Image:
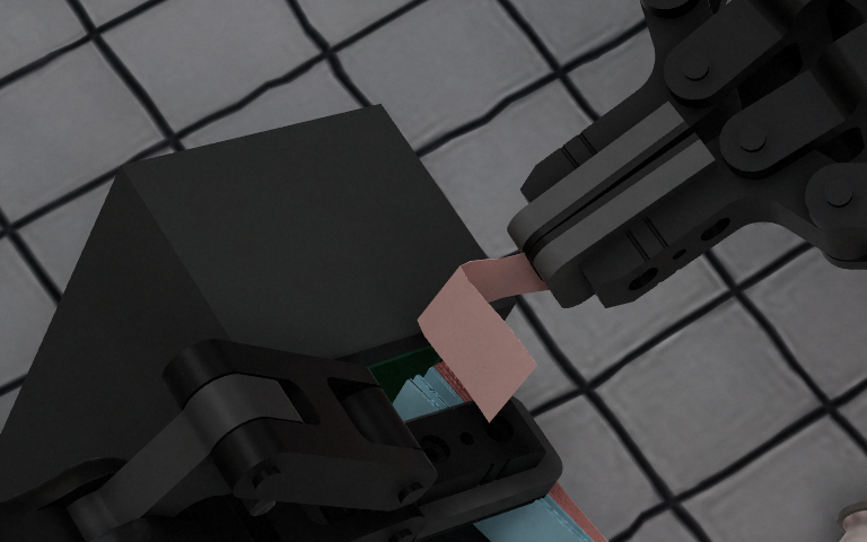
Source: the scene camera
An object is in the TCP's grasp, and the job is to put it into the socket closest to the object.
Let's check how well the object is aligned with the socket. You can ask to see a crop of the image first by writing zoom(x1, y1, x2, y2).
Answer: zoom(250, 132, 660, 542)
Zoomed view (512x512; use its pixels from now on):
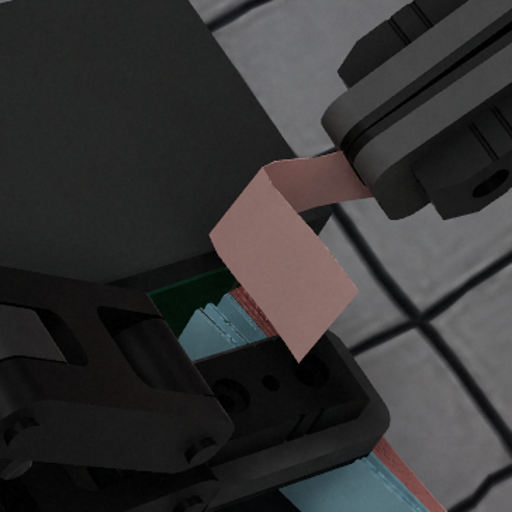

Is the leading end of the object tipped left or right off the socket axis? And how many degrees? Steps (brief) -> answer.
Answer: Leading end at (209, 321)
30 mm back along its center line: (332, 455)
If it were straight, that would be at (306, 468)
The difference has a component of 29.0 px right
At about 6.29 px/mm, that's 29.0 / 6.29 = 4.6 mm
Its tail end leans asin(4.6 / 30) = 9° that way, so its leading end points left
Answer: 9 deg left

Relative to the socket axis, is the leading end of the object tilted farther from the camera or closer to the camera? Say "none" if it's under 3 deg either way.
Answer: Closer

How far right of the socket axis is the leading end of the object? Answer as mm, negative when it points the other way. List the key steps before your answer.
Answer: Leading end at (209, 321), socket at (168, 323)
Gap along the axis ≈ 3.1 mm
Pushed straight in, it lands at (199, 306)
Its miss has a component of 35.8 px right
Scale that way ≈ 6.17 px/mm
Offset = 35.8 / 6.17 = 5.8 mm
Answer: 5.8

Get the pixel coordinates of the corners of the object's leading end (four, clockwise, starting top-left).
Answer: (197, 307), (260, 270), (220, 333), (158, 371)

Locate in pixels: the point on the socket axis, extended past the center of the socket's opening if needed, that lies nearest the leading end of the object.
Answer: (177, 338)
